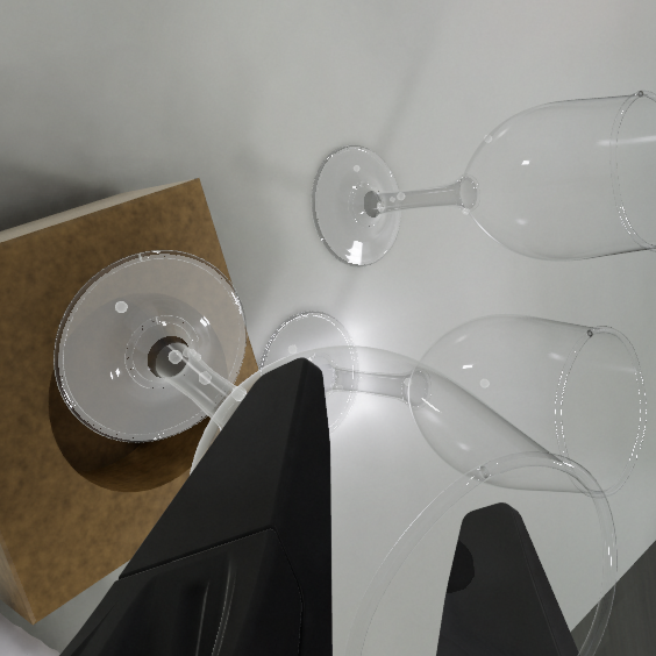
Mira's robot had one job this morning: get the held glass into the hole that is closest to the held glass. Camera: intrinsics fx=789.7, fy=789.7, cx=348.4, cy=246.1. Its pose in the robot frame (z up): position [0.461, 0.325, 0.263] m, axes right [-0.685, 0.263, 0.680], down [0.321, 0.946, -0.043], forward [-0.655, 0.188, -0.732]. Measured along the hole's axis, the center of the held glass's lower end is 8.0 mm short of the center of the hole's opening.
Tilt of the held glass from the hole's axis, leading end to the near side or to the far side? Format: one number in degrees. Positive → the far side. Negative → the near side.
7

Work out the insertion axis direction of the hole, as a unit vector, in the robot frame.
[0.00, 0.00, -1.00]

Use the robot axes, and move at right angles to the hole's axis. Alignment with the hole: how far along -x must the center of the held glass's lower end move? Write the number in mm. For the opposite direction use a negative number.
-3

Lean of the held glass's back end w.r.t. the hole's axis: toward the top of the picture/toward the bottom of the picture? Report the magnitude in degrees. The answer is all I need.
15° down

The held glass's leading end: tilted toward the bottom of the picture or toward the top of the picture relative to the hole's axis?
Up

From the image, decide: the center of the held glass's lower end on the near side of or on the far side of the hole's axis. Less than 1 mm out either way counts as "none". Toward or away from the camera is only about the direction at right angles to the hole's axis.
Near side

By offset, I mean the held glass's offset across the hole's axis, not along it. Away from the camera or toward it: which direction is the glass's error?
Toward the camera.
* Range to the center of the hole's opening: 24.1 cm
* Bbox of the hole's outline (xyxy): [48, 292, 228, 492]
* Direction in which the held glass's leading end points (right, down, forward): [-0.54, -0.18, 0.82]
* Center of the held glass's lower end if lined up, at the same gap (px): (159, 393)
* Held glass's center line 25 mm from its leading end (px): (187, 373)
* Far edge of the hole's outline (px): (226, 400)

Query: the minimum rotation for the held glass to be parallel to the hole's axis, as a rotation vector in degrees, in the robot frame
[9, -13, 0]

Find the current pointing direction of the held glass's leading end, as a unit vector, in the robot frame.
[-0.23, -0.16, -0.96]
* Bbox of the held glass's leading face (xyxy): [52, 248, 244, 439]
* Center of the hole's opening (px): (145, 390)
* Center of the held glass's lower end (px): (154, 345)
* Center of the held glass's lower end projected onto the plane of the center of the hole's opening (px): (141, 344)
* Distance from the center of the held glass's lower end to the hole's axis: 14 mm
